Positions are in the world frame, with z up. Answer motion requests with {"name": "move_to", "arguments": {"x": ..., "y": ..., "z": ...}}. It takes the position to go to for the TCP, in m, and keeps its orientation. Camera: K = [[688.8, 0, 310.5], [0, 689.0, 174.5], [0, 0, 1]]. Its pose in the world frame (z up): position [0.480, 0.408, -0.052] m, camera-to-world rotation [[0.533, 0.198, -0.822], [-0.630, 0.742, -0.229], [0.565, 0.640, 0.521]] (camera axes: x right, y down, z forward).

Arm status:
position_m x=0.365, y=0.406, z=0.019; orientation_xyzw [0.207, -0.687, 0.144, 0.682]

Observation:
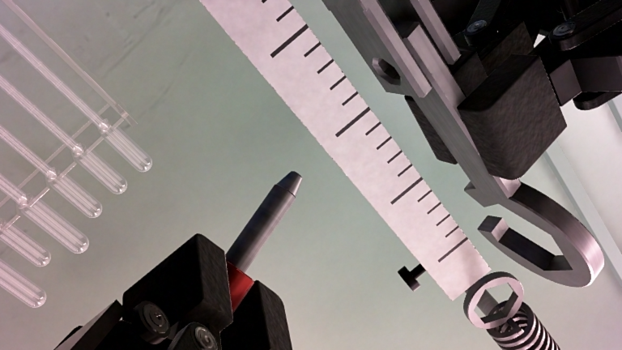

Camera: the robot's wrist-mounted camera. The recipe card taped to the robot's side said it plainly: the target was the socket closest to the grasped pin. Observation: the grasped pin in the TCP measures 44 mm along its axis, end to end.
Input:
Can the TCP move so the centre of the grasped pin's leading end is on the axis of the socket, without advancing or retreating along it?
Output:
{"name": "move_to", "arguments": {"x": 0.372, "y": 0.406, "z": 0.014}}
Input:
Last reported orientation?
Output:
[0.207, -0.687, 0.144, 0.682]
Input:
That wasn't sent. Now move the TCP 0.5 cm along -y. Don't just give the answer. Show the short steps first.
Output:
Now at x=0.365, y=0.406, z=0.019
Move by x=0.000, y=-0.005, z=0.000
x: 0.365 + 0.000 = 0.365
y: 0.406 - 0.005 = 0.401
z: 0.019 + 0.000 = 0.019
Final answer: {"name": "move_to", "arguments": {"x": 0.365, "y": 0.401, "z": 0.019}}
